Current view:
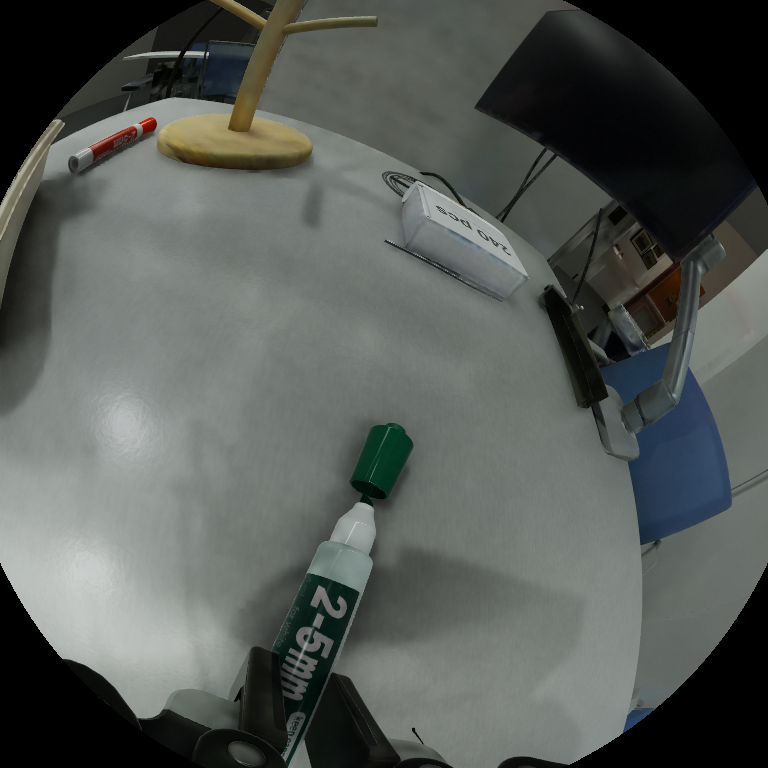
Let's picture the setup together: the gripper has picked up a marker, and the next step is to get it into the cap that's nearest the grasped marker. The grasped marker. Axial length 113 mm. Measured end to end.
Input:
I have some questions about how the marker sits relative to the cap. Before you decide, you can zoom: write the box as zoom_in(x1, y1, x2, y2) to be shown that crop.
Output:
zoom_in(300, 430, 440, 570)
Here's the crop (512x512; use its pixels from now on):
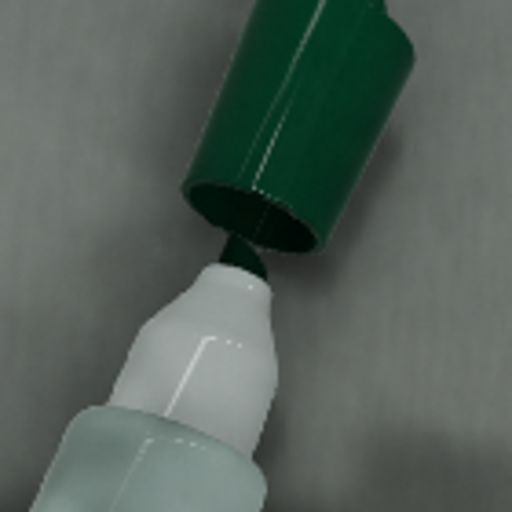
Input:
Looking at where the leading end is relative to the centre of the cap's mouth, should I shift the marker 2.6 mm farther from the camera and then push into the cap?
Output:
No. Swing the marker's rear end 3° left and 9° farther from the camera, pivoting on its leading end. Then make that move, and slide it straight in.
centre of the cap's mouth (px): (252, 219)
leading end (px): (243, 239)
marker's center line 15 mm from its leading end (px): (188, 376)
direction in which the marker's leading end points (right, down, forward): [0.28, -0.60, 0.75]
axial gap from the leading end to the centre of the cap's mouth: 3.1 mm
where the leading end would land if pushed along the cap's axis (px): (255, 211)
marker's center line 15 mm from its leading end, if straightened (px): (178, 379)
